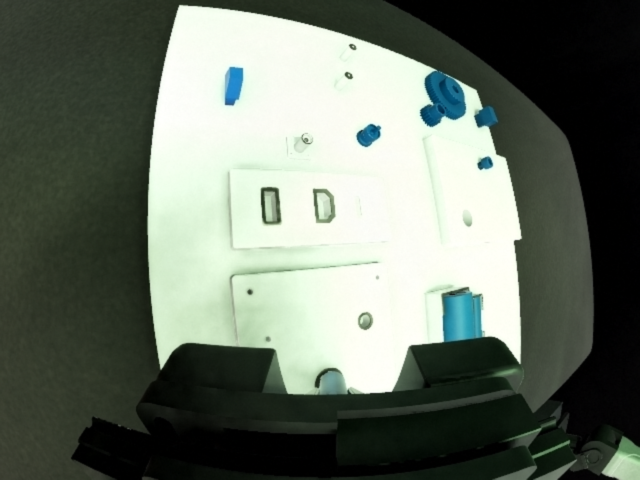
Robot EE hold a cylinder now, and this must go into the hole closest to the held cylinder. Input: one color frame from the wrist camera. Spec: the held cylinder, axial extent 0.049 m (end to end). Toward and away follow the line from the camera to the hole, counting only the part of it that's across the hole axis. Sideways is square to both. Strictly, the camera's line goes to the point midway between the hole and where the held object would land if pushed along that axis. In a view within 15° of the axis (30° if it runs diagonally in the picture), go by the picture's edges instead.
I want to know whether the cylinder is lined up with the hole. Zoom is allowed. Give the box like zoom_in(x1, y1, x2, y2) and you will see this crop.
zoom_in(290, 330, 390, 430)
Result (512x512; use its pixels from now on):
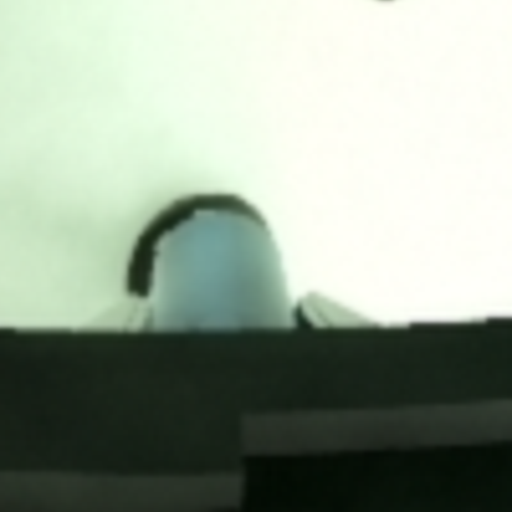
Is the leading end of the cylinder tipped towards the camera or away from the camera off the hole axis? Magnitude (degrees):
away, 24°
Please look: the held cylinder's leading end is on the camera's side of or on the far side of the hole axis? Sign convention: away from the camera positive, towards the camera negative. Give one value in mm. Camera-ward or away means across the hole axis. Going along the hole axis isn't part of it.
-3.3
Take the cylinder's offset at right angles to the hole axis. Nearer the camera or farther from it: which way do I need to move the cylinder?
Farther from it.
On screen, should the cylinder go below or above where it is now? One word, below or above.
below
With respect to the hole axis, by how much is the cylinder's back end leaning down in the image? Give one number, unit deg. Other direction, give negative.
14
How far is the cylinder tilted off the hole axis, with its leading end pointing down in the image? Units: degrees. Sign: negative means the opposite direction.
-14
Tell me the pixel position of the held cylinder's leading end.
x=218, y=271
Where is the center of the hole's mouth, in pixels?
x=204, y=273
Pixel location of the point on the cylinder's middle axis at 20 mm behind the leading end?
x=221, y=320
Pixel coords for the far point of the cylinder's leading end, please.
x=269, y=307
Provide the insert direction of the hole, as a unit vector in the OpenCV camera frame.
[-0.43, 0.15, 0.89]
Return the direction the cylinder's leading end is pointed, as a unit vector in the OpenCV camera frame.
[0.03, 0.20, 0.98]
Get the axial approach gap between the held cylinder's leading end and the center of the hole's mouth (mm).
7.6 mm
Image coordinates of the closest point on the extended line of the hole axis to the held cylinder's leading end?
x=233, y=290
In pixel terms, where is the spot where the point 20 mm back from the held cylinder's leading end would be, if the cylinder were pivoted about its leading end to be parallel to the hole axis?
x=302, y=318
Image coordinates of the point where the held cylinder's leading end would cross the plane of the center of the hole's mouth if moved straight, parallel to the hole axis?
x=190, y=255
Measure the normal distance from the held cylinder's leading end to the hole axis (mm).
3.5 mm
